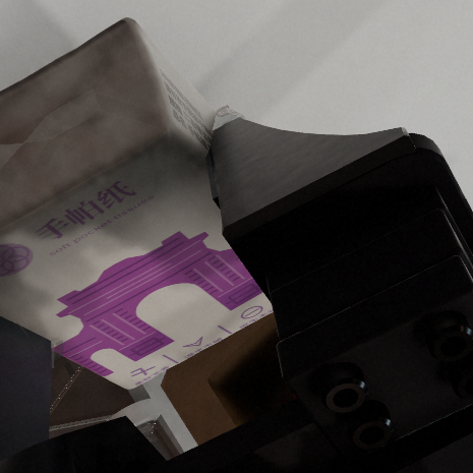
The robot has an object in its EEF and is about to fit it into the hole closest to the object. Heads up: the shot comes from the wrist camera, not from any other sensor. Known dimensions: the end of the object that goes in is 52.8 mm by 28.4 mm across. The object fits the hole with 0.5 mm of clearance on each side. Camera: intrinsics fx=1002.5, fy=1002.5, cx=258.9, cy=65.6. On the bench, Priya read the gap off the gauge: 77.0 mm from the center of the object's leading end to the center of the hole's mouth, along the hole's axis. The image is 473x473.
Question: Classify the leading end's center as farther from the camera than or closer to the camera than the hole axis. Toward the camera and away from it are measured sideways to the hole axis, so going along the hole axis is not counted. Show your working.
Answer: Leading end at (209, 290), hole at (297, 356)
Gap along the axis ≈ 77.0 mm
Pushed straight in, it lands at (320, 347)
Its miss has a component of 17.7 px closer to the camera
Scale that way ≈ 3.2 px/mm
Offset = 17.7 / 3.2 = 5.5 mm
=> Closer
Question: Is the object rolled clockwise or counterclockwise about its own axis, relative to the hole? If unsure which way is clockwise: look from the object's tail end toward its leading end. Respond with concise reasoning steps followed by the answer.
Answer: Across its leading end, its midline runs from (113, 343) to (307, 235)
Matched to the hole, that would run from (122, 365) to (295, 215)
So it's rolled about 14° clockwise
=> Clockwise
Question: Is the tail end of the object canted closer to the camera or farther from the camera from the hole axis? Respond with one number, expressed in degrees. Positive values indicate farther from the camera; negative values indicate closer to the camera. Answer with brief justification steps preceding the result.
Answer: Leading end at (209, 290)
50 mm back along its center line: (97, 203)
If it were straight, that would be at (96, 232)
The difference has a component of 12.9 px farther from the camera
At about 4.29 px/mm, that's 12.9 / 4.29 = 3.0 mm
Its tail end leans asin(3.0 / 50) = 3° that way, so its leading end points closer to the camera
=> 3
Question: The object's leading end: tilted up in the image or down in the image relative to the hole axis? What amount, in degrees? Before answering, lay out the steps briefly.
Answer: Leading end at (209, 290)
50 mm back along its center line: (97, 203)
If it were straight, that would be at (96, 232)
The difference has a component of 26.5 px up in the image
At about 5.39 px/mm, that's 26.5 / 5.39 = 4.9 mm
Its tail end leans asin(4.9 / 50) = 6° that way, so its leading end points down in the image
=> 6 degrees down
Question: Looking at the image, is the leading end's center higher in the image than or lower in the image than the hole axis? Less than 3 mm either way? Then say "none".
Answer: Higher
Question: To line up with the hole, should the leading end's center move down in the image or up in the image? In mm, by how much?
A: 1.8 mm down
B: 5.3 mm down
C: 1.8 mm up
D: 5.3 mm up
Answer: B
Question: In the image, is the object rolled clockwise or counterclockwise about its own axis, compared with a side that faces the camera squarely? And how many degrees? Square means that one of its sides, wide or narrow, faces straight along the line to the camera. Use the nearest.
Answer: 29 degrees clockwise
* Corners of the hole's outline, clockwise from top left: (204, 378), (335, 258), (396, 333), (258, 459)
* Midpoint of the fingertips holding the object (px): (120, 195)
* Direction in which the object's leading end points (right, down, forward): [0.39, 0.50, 0.77]
